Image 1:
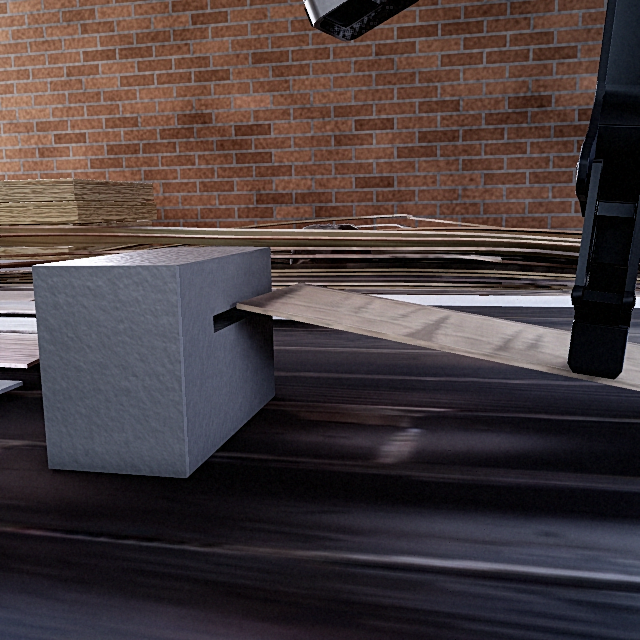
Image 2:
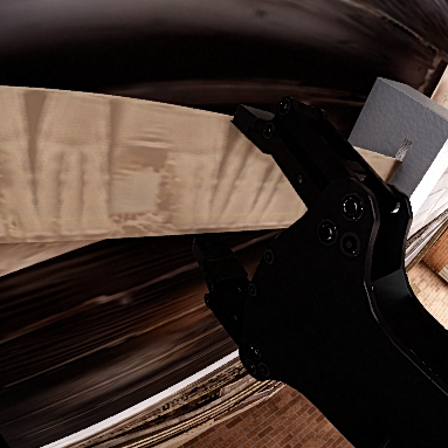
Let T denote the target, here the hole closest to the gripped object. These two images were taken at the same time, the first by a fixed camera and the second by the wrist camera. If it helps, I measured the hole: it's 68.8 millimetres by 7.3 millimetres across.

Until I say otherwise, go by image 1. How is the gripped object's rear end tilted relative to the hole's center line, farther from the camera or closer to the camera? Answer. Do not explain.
Closer
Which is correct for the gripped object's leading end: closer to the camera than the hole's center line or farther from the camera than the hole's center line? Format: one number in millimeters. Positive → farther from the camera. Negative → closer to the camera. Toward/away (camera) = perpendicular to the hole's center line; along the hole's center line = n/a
12.6
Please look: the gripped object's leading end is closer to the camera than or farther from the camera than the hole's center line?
Farther
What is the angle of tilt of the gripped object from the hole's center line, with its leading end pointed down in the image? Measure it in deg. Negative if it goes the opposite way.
-9
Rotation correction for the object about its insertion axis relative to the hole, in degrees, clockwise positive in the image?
+3
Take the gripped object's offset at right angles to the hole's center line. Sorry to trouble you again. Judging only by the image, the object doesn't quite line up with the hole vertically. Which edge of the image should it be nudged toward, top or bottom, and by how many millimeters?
Bottom, 8.7 mm
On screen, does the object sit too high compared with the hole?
Yes
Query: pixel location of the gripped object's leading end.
[271, 294]
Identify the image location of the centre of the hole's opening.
[240, 312]
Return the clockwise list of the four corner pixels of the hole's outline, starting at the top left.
[213, 316], [262, 295], [262, 309], [213, 333]
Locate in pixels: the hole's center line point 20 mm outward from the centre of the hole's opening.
[282, 313]
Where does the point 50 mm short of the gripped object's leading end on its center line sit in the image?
[368, 312]
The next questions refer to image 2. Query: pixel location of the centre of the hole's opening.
[390, 173]
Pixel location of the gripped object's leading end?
[382, 192]
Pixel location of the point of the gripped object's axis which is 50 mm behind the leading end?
[347, 189]
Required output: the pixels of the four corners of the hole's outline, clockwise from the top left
[405, 137], [412, 142], [375, 204], [370, 200]
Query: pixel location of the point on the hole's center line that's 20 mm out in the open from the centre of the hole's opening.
[378, 176]
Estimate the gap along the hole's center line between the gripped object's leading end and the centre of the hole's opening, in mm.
10.9 mm
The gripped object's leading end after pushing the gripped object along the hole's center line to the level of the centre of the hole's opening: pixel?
[388, 189]
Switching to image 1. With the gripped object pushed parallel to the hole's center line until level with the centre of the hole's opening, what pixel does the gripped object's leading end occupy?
[249, 294]
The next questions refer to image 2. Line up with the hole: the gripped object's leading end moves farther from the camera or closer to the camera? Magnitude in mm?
Closer, 6.9 mm
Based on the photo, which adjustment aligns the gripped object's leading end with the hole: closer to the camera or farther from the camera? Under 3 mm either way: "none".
Closer
